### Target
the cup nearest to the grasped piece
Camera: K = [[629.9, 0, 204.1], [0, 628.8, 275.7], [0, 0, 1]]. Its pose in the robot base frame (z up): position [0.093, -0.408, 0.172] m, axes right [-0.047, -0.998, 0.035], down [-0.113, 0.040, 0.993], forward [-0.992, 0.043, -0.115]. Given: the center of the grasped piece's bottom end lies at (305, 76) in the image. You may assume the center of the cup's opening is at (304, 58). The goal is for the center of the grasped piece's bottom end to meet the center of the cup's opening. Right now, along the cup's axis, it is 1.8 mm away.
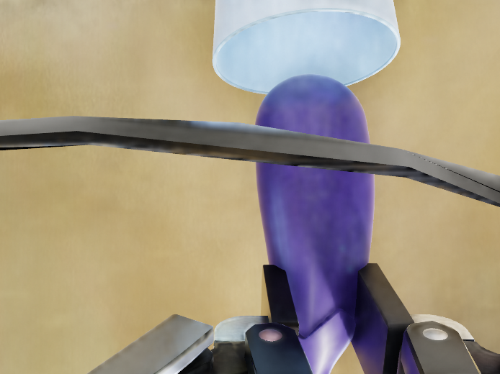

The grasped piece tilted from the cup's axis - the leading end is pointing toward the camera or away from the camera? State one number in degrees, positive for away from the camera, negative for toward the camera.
-5
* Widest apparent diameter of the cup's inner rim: 180 px
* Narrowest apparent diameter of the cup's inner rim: 79 px
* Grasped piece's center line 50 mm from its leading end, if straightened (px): (315, 256)
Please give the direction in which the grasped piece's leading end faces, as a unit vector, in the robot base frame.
[0.09, 0.03, -1.00]
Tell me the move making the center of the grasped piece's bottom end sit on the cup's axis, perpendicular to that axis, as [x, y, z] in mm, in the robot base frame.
[7.0, 0.8, 0.0]
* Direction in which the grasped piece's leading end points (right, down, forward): [-0.07, -1.00, 0.03]
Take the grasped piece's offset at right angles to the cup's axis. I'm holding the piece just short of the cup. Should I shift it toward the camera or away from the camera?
I should shift it toward the camera.
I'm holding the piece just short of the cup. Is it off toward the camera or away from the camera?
It's off away from the camera.
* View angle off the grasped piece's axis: 72°
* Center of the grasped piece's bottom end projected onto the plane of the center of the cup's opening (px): (304, 70)
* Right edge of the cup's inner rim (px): (396, 48)
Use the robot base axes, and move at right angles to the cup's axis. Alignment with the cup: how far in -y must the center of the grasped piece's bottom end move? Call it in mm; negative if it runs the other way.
-1
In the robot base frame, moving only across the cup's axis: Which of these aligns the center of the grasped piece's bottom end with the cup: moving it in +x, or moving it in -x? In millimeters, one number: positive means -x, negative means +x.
-7
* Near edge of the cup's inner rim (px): (302, 12)
